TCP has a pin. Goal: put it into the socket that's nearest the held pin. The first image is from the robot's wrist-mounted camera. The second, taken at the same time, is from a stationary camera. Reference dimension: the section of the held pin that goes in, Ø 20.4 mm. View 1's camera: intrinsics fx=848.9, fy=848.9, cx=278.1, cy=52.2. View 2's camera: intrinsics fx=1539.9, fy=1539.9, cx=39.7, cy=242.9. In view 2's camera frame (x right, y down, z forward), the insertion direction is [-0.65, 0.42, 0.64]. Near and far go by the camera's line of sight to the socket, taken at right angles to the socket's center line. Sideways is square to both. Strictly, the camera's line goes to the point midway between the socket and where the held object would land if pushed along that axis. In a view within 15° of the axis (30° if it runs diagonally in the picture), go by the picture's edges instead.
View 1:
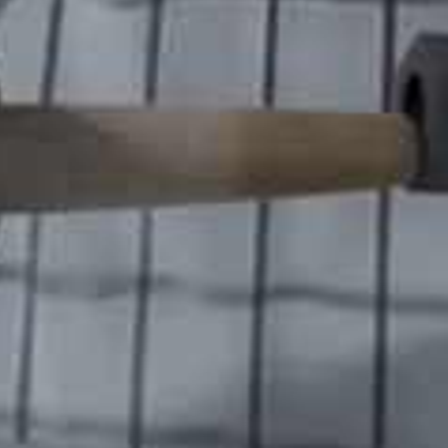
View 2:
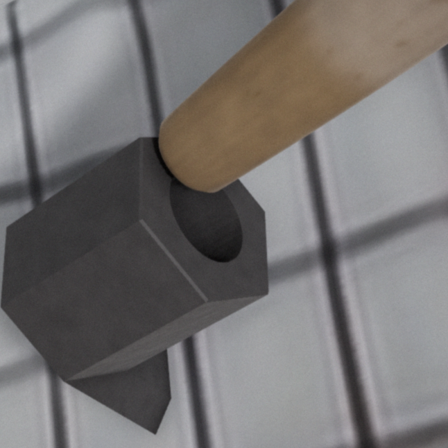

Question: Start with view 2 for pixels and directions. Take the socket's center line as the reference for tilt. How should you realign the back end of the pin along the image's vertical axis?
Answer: Tilt it down

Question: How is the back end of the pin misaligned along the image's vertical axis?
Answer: Tilted up

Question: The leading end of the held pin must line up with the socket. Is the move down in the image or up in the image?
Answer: Down

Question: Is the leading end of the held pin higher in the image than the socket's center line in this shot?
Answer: Yes
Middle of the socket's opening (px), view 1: (412, 112)
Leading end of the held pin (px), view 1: (413, 150)
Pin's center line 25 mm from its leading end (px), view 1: (314, 152)
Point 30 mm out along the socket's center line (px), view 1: (297, 105)
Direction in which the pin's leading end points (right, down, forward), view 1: [0.99, 0.00, 0.15]
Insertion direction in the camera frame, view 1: [0.99, 0.06, 0.12]
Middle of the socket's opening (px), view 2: (206, 215)
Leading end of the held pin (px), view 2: (182, 161)
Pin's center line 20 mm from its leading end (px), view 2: (252, 108)
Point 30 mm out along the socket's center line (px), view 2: (319, 147)
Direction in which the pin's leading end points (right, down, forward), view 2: [-0.62, 0.49, 0.61]
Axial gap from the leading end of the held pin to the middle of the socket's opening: 1.3 mm
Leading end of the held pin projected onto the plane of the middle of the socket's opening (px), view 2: (178, 164)
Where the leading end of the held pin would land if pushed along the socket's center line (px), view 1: (418, 150)
